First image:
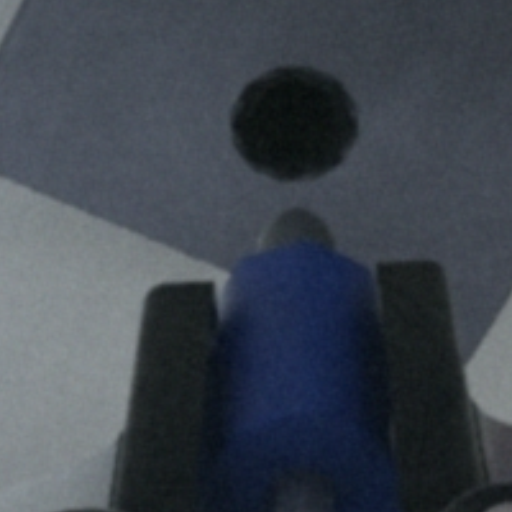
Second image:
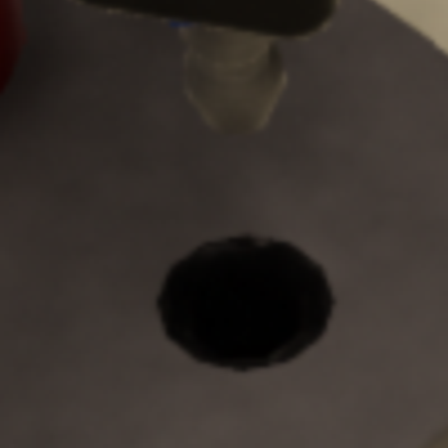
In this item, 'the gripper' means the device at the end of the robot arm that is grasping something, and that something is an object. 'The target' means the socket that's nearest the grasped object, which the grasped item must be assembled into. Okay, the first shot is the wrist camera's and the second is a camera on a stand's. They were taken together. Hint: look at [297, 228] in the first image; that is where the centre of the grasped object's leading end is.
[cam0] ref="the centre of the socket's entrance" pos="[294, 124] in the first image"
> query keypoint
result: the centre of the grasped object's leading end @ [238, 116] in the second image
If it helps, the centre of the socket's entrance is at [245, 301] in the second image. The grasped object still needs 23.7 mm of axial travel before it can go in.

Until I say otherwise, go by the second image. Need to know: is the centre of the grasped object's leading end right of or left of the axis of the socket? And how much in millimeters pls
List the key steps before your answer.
Leading end at [238, 116], socket at [245, 301]
Gap along the axis ≈ 23.7 mm
Pushed straight in, it lands at [246, 302]
Its miss has a component of 0.8 px right
Scale that way ≈ 11.5 px/mm
Offset = 0.8 / 11.5 = 0.1 mm
Answer: Right, 0.1 mm
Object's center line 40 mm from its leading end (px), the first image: [300, 456]
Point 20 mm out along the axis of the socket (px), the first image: [297, 209]
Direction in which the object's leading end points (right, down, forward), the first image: [-0.06, -0.30, 0.95]
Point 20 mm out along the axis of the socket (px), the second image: [238, 145]
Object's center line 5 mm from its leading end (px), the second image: [234, 73]
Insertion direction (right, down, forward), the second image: [0.01, 0.67, 0.74]
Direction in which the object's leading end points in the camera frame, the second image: [0.05, 0.67, 0.74]
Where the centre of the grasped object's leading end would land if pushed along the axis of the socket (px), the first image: [294, 125]
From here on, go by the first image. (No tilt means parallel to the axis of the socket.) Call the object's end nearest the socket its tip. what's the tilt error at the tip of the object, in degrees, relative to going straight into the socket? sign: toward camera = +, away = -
-2°
